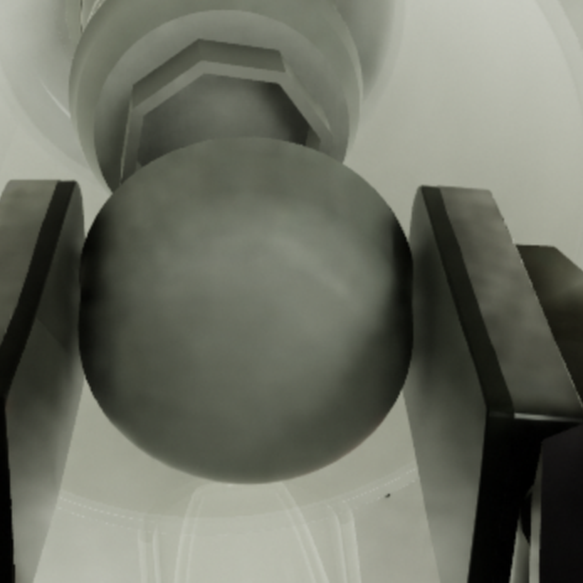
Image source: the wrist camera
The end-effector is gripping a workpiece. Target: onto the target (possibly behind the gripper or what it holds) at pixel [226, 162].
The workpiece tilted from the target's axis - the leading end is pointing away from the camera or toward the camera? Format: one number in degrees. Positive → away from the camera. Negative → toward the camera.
-1
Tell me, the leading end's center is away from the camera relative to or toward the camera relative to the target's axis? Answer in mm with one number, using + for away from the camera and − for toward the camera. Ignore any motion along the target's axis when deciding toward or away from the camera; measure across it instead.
0.0
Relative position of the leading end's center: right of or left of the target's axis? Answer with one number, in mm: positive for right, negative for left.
-0.1
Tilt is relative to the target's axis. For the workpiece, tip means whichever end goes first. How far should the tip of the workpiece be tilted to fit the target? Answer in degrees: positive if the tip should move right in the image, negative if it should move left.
-5°
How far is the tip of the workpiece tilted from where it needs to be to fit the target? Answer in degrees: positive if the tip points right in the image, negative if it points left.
+5°
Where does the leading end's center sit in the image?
(245, 290)
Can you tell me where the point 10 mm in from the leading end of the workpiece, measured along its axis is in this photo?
(244, 351)
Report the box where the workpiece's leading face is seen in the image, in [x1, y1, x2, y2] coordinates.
[79, 137, 414, 428]
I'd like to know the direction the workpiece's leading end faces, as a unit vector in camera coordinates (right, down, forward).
[0.03, -0.40, 0.92]
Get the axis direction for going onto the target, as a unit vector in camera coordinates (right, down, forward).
[-0.06, -0.36, 0.93]
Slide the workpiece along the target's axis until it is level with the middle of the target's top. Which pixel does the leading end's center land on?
(225, 162)
